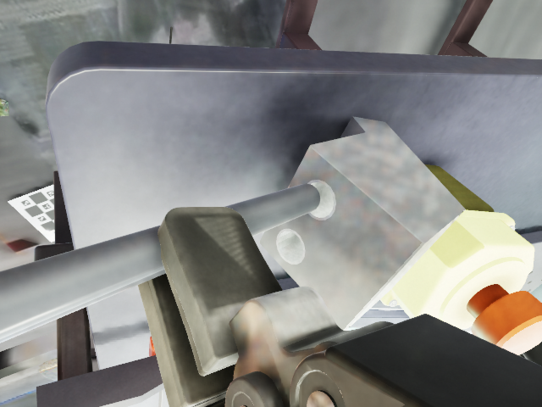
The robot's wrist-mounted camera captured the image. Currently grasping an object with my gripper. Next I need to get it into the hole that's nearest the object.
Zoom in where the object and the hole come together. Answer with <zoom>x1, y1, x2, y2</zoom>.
<zoom>220, 130, 370, 280</zoom>
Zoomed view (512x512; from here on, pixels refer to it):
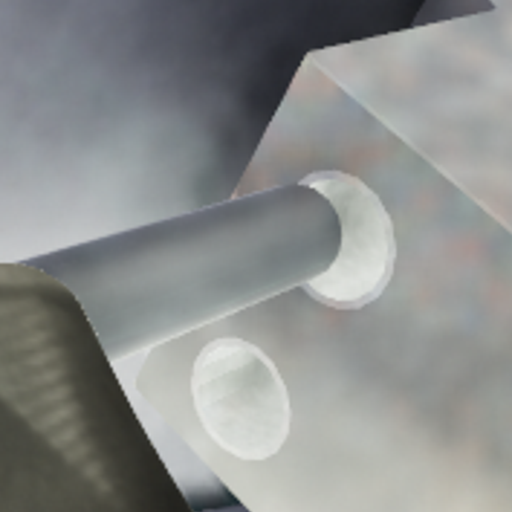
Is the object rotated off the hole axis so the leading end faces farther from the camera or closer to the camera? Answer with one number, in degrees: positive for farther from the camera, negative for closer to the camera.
8.4
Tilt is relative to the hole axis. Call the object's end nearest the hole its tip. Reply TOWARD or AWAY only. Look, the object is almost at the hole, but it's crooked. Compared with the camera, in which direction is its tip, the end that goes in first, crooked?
AWAY
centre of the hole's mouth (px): [335, 240]
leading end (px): [306, 230]
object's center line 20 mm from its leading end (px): [210, 265]
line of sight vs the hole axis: 38.1°
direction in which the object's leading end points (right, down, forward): [0.56, -0.19, 0.80]
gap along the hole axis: 5.0 mm
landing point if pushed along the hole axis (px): [331, 220]
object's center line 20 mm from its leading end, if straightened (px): [190, 275]
